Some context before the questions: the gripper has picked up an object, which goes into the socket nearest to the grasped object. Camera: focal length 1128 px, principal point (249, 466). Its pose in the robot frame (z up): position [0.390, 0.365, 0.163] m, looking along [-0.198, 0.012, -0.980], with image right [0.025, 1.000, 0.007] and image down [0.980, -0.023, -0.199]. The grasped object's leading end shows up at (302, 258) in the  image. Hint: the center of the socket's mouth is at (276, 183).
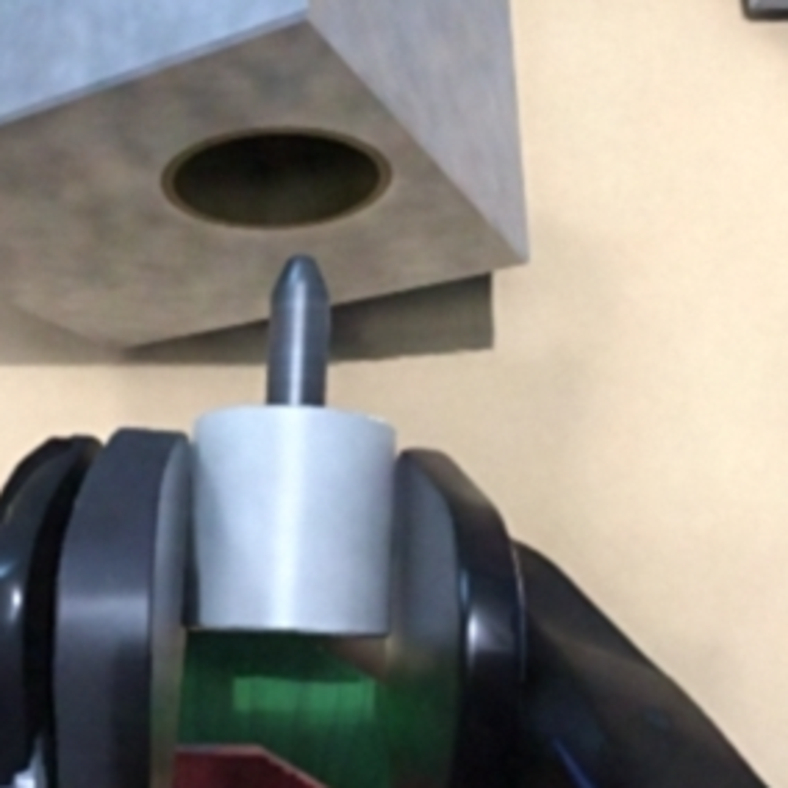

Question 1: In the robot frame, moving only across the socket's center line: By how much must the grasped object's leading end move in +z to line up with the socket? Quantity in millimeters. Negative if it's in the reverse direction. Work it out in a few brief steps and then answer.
Move right ≈ -2.4 mm, along [0.00, 1.00, 0.06]
Move away from the camera ≈ -0.1 mm, along [0.00, 0.06, -1.00]
z: -2.4 × 0.06 + -0.1 × -1.0 = 0.0 mm
Answer: 0.0
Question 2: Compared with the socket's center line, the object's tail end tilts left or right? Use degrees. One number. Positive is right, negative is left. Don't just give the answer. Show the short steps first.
Leading end at (302, 258)
30 mm back along its center line: (288, 555)
If it were straight, that would be at (312, 554)
The difference has a component of 24.7 px left
At about 10.43 px/mm, that's 24.7 / 10.43 = 2.4 mm
Its tail end leans asin(2.4 / 30) = 5° that way, so its leading end points right
Answer: -5
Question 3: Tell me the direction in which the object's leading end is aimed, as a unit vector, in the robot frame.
[-1.00, 0.08, 0.04]
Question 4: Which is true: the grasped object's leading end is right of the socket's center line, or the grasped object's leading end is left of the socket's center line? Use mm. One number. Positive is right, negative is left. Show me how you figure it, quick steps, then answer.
Leading end at (302, 258), socket at (276, 183)
Gap along the axis ≈ 8.2 mm
Pushed straight in, it lands at (299, 182)
Its miss has a component of 23.2 px right
Scale that way ≈ 9.79 px/mm
Offset = 23.2 / 9.79 = 2.4 mm
Answer: +2.4
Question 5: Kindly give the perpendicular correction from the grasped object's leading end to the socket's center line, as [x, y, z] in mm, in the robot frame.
[0.0, -2.4, 0.0]
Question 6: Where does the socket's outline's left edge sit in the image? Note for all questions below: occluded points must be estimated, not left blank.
(173, 187)
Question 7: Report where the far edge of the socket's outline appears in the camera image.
(278, 225)
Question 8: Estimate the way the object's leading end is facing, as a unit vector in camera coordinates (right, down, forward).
[0.05, -0.99, 0.16]
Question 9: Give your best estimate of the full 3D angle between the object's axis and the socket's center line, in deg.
5°
